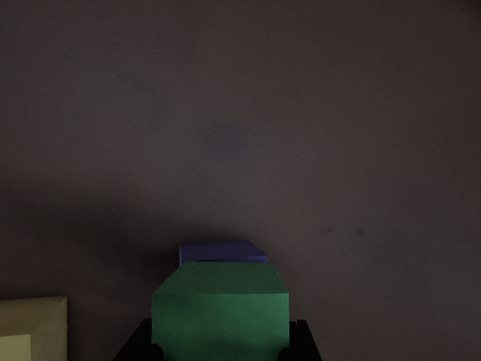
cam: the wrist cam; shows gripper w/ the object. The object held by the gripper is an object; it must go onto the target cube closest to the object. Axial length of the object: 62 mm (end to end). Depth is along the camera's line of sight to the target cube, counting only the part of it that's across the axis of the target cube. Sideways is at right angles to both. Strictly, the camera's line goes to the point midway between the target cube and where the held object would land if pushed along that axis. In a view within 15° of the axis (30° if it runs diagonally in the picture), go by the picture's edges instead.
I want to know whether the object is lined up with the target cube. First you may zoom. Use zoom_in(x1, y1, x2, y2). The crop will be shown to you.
zoom_in(130, 161, 330, 361)
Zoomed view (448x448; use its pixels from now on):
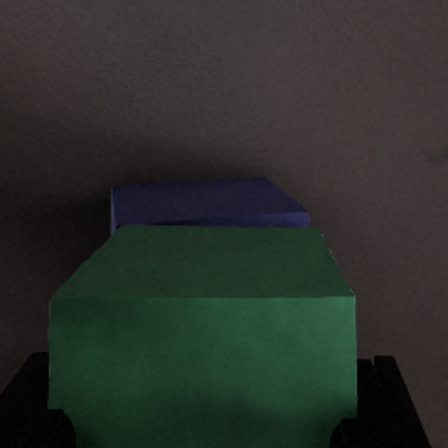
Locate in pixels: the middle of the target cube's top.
[216, 317]
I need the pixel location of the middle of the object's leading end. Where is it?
[219, 328]
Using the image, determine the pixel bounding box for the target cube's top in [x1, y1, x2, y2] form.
[114, 210, 311, 431]
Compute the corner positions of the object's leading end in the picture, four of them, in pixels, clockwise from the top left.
[119, 223], [319, 223], [321, 435], [118, 434]
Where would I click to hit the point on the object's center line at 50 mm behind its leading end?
[206, 423]
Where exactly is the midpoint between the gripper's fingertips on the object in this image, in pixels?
[212, 386]
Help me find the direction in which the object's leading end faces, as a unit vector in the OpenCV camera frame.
[0.01, 0.04, 1.00]
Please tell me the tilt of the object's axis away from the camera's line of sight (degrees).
21°
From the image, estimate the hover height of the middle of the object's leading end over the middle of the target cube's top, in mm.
9 mm
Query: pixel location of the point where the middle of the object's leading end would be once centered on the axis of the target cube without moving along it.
[221, 330]
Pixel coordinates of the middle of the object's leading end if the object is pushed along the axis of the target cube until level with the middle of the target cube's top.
[214, 315]
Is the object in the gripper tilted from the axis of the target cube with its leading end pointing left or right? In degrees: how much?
Right, 12°
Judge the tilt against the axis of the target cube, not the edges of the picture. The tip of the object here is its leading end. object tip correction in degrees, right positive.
-12
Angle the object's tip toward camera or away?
toward
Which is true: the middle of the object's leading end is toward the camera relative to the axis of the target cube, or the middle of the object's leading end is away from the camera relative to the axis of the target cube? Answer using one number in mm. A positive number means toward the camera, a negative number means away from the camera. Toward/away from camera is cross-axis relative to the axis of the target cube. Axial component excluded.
+1
